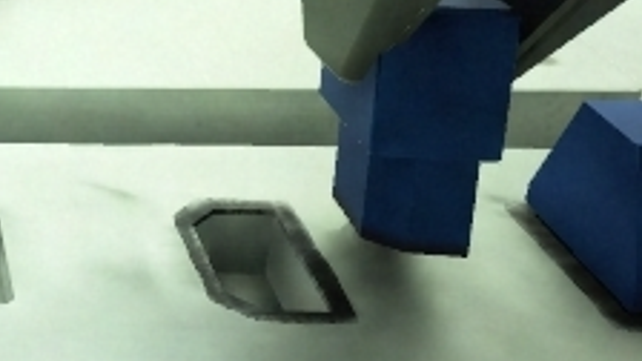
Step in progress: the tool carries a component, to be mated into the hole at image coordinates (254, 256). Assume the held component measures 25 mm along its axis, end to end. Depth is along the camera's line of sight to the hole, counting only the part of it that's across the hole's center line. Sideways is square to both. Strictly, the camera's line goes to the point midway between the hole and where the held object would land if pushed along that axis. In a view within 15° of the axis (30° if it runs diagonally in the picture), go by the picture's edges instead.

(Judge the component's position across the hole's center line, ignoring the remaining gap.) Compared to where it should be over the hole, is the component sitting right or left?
right
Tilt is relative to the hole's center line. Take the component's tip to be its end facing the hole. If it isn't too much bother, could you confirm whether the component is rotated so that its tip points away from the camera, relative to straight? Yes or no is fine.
No
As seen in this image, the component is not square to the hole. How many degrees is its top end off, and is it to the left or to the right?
3 degrees, to the left
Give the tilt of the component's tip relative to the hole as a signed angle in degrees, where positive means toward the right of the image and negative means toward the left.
+3°
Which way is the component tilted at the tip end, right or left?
Right
